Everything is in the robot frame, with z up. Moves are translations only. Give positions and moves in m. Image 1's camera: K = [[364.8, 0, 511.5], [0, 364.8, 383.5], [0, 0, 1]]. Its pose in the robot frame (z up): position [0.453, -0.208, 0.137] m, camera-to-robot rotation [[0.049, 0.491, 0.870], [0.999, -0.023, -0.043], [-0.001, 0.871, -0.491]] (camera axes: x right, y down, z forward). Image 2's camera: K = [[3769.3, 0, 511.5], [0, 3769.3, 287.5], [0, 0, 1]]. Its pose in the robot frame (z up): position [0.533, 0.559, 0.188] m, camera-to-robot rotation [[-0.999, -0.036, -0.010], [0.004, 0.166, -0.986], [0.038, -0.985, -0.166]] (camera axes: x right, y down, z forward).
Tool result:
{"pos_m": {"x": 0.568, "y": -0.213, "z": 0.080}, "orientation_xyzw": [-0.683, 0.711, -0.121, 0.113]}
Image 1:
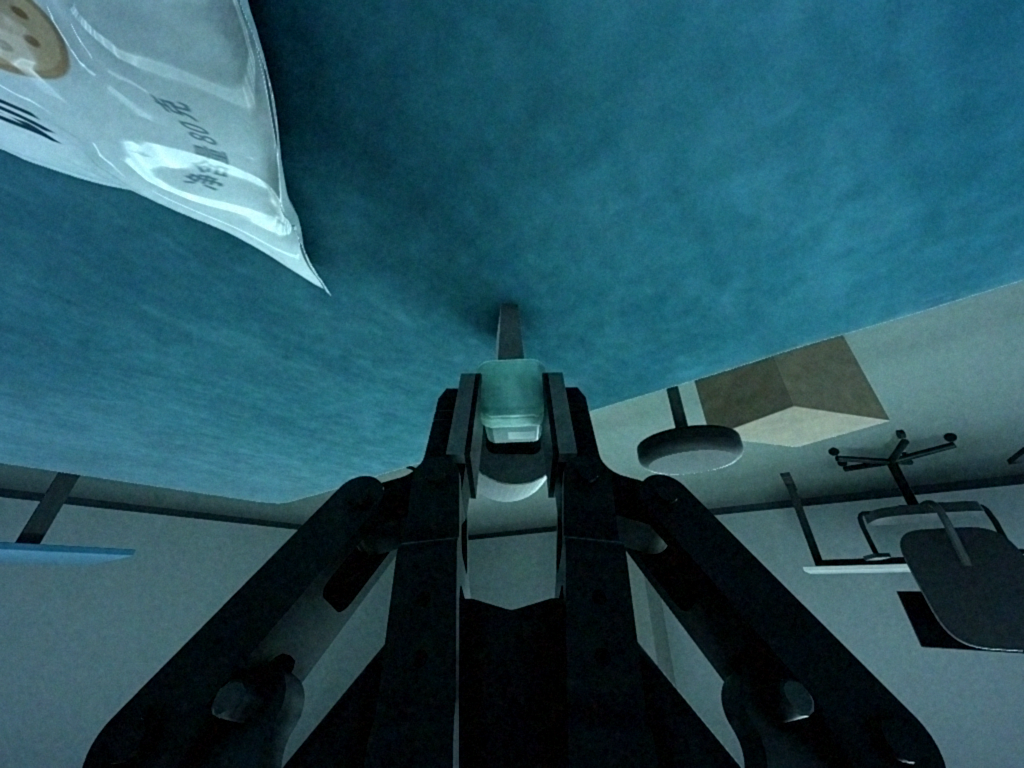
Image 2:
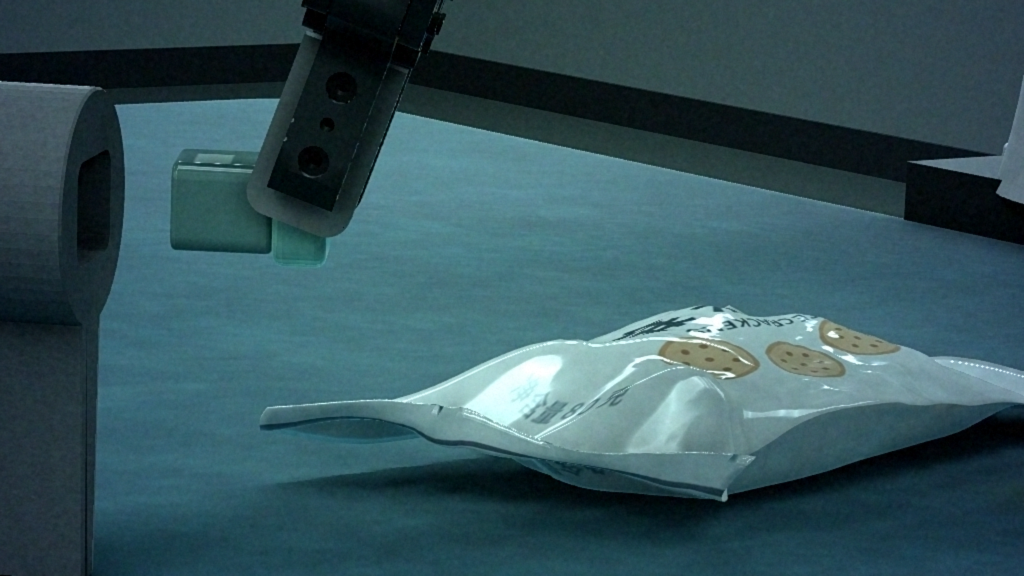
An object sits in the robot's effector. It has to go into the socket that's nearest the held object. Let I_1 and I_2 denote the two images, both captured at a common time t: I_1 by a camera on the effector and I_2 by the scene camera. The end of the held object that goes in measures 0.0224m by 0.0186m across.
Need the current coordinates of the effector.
{"x": 0.568, "y": -0.213, "z": 0.080}
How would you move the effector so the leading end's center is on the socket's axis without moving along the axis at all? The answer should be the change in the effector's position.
{"x": 0.000, "y": 0.002, "z": -0.003}
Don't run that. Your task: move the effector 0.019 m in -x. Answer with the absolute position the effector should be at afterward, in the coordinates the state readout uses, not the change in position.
{"x": 0.549, "y": -0.213, "z": 0.080}
